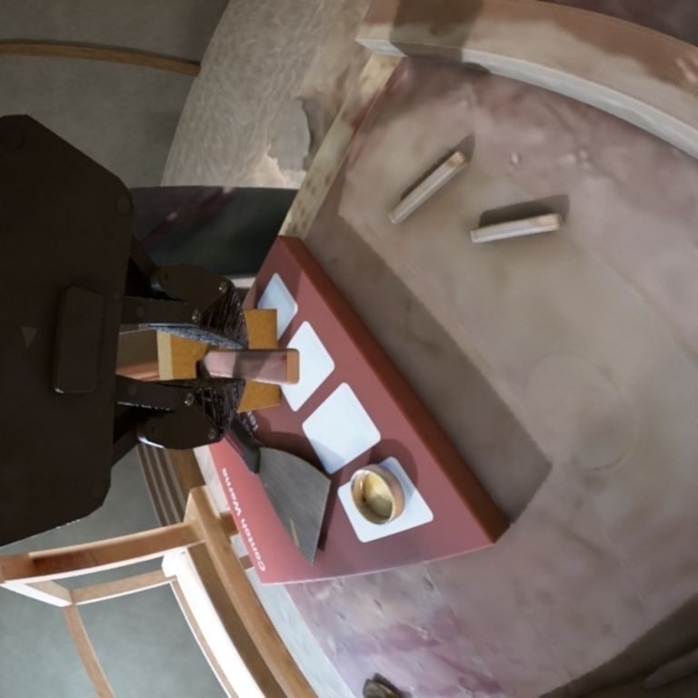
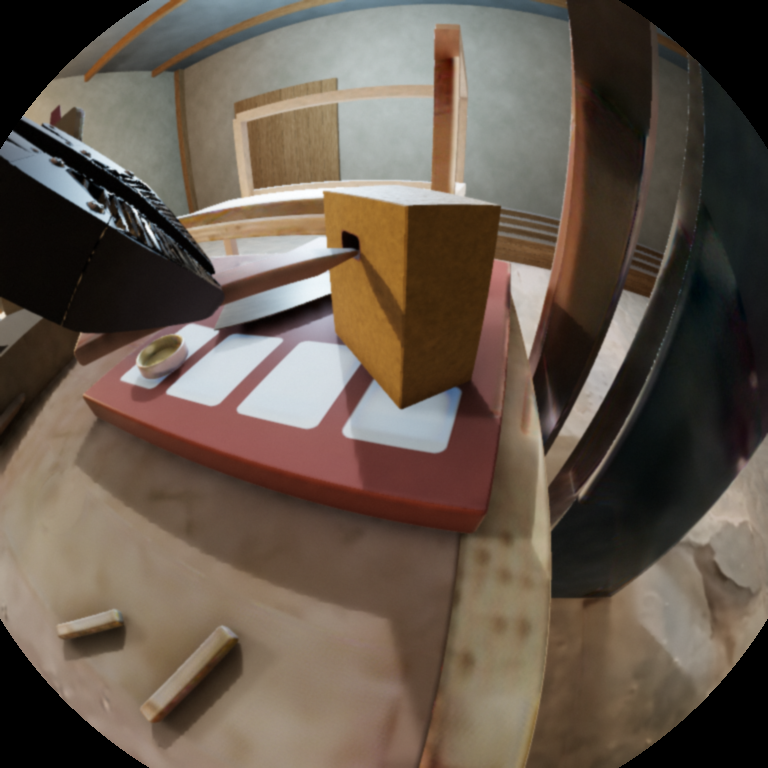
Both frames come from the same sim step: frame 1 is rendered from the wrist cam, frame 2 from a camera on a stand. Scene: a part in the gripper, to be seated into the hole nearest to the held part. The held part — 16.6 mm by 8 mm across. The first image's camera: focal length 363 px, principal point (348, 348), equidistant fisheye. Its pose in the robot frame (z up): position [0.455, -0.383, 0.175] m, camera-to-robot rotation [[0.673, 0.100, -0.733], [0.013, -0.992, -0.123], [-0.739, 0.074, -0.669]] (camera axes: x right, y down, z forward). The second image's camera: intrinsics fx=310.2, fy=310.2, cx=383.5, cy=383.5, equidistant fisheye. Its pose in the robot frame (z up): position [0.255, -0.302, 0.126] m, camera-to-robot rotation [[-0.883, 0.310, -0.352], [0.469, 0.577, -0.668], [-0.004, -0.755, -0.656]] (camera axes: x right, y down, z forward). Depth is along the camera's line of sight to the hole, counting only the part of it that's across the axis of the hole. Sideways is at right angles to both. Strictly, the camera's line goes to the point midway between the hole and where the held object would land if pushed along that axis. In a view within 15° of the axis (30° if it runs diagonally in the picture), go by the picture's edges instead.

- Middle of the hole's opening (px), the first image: (203, 373)
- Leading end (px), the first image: (204, 361)
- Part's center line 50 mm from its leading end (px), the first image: (230, 363)
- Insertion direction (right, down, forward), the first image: [-0.67, -0.08, 0.74]
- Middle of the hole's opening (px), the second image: (350, 244)
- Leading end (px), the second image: (357, 251)
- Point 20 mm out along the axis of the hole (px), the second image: (308, 252)
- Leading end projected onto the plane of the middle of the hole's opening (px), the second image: (358, 251)
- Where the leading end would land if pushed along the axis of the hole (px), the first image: (203, 361)
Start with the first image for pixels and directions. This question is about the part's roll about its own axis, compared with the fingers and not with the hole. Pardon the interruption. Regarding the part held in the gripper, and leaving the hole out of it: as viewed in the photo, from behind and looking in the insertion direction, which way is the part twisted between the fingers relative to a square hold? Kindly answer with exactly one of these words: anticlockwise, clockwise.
anticlockwise
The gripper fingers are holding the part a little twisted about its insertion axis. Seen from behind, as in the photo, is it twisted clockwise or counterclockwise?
Counterclockwise
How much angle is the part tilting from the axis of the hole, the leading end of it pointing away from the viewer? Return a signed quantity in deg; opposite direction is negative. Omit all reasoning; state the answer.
2
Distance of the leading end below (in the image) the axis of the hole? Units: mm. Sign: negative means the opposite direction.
-8
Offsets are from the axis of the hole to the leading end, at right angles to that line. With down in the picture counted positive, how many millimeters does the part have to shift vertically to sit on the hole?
8 mm
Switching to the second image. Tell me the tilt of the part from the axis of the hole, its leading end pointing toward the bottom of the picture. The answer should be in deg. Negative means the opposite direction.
-1
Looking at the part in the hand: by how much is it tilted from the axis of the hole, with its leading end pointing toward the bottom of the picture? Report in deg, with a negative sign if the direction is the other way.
-1
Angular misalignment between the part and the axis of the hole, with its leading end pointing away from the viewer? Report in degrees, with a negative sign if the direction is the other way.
5
